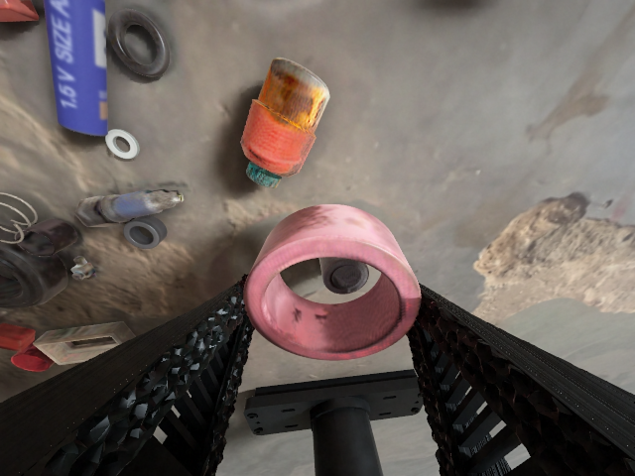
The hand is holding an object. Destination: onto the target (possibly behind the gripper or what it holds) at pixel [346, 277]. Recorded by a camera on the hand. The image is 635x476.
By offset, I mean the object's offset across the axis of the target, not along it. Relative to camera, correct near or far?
Far

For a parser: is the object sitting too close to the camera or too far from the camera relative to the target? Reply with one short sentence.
It is too close to the camera.

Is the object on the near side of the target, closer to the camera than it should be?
Yes

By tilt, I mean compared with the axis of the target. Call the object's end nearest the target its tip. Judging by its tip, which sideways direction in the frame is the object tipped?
Right

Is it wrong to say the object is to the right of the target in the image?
Yes
